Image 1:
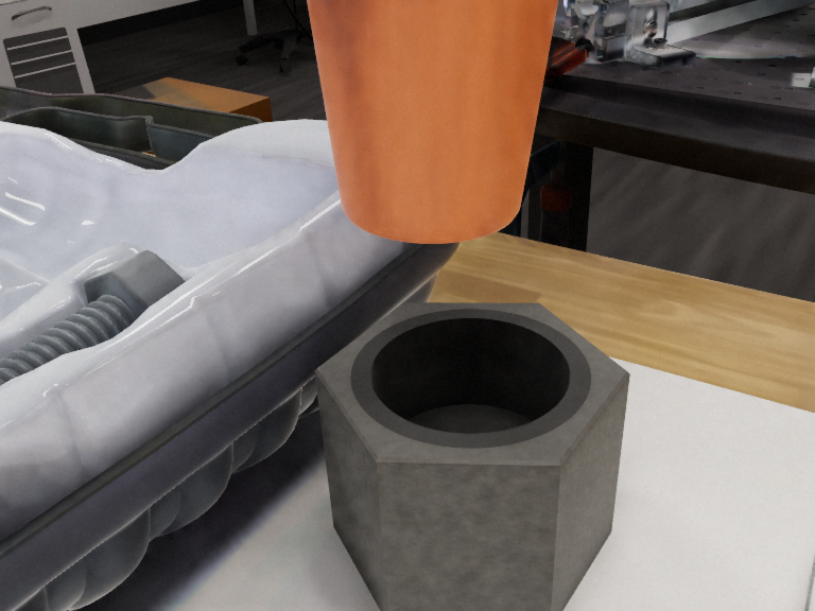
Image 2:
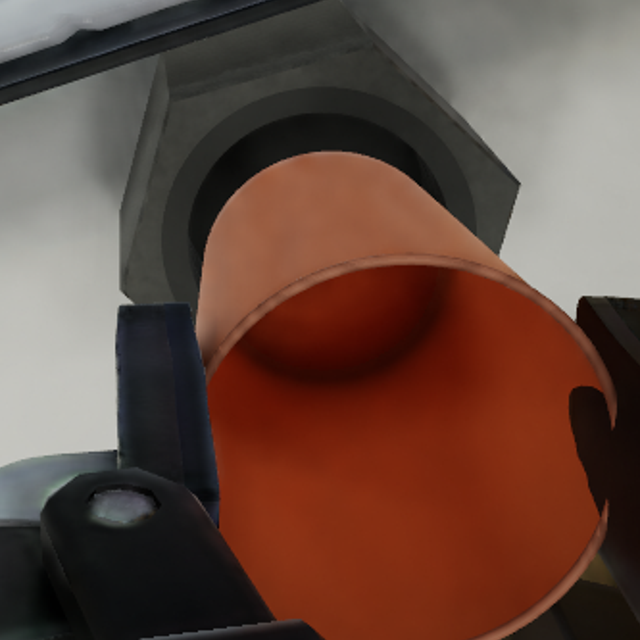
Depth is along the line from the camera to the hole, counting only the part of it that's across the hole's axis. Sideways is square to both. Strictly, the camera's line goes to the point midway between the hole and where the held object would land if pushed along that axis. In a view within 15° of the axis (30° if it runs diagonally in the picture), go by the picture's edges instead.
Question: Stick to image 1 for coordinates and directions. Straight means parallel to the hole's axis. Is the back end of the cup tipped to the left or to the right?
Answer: right
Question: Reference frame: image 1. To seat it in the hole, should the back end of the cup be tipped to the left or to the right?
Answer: left
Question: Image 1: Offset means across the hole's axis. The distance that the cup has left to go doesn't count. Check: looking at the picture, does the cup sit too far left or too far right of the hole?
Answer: Too far left
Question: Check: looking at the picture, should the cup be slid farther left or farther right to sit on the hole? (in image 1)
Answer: Farther right
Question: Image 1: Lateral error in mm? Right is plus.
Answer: -6 mm
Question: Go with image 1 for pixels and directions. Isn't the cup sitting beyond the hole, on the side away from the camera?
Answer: Yes
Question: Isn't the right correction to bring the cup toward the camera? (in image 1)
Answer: Yes
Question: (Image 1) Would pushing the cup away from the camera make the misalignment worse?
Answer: Yes
